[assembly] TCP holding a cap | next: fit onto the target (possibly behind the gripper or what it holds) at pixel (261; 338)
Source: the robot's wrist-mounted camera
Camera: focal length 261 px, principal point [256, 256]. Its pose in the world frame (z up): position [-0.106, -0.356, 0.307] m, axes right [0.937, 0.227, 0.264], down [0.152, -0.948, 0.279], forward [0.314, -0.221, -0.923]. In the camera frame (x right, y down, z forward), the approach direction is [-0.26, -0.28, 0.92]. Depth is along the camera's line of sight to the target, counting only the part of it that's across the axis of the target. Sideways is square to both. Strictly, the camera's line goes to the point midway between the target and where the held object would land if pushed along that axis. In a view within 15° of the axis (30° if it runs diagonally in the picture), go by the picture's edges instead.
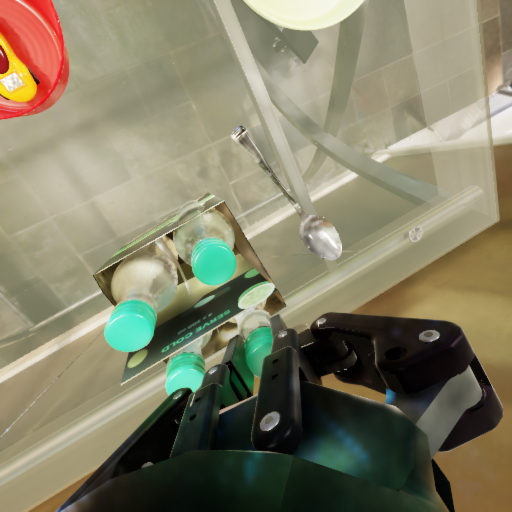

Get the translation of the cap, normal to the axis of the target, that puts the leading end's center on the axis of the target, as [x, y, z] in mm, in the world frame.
[-0.1, 0.5, 0.0]

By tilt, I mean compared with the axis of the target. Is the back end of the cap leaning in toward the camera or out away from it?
toward

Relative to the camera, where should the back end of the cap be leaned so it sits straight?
Away from the camera

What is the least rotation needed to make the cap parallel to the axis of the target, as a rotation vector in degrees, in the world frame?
[-2, 10, 0]

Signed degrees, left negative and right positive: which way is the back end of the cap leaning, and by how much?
-9°

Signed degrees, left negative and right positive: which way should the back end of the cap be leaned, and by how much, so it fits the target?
+9°

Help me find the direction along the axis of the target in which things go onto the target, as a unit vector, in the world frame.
[0.00, 0.00, -1.00]

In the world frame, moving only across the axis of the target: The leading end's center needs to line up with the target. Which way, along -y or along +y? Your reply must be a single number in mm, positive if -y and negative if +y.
0
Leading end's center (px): [264, 344]
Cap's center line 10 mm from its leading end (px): [266, 354]
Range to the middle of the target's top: 17.9 cm
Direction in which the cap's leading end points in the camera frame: [-0.09, -0.28, 0.96]
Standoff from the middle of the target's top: 5 mm
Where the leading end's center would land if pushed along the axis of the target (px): [261, 339]
